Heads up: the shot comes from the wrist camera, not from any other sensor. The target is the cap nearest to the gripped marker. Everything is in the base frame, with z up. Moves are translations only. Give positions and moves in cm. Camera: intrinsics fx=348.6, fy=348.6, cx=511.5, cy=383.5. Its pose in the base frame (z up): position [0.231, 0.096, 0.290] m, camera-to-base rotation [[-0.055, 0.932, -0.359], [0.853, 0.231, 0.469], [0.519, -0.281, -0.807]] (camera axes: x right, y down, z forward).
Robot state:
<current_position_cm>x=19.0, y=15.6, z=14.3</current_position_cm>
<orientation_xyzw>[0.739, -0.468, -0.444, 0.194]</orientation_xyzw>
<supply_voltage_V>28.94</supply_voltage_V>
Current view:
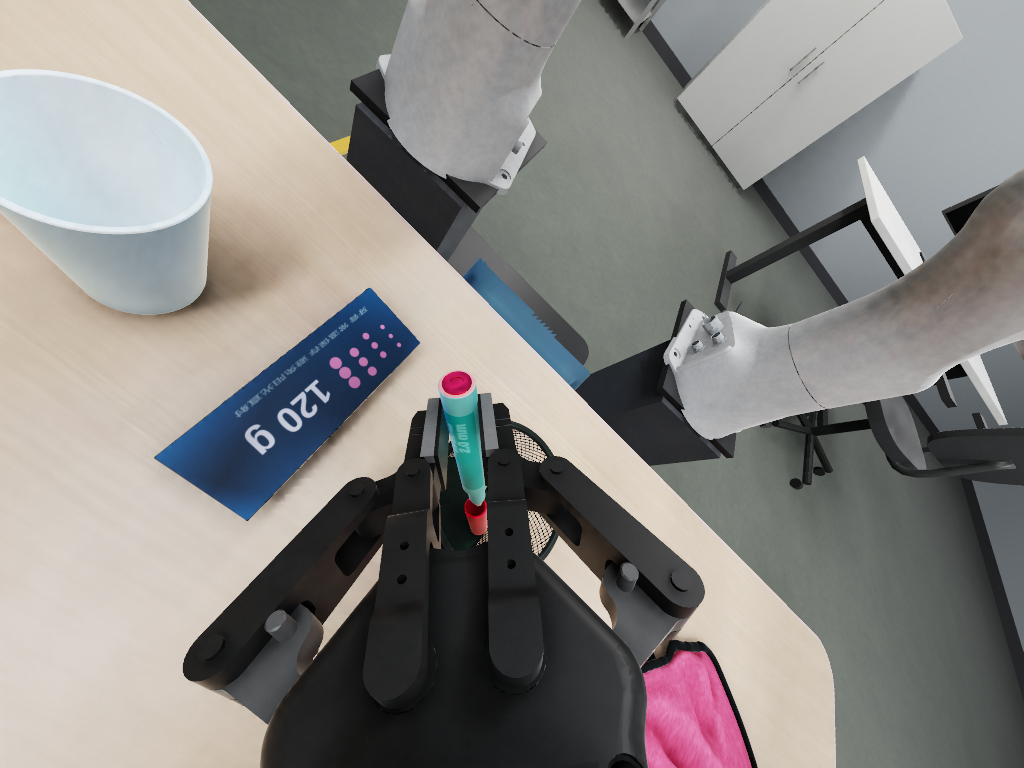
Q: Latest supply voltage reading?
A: 28.94 V
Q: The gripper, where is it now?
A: x=19.0, y=15.6, z=14.3
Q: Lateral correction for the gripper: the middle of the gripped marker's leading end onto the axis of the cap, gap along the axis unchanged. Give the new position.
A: x=18.9, y=15.4, z=14.1
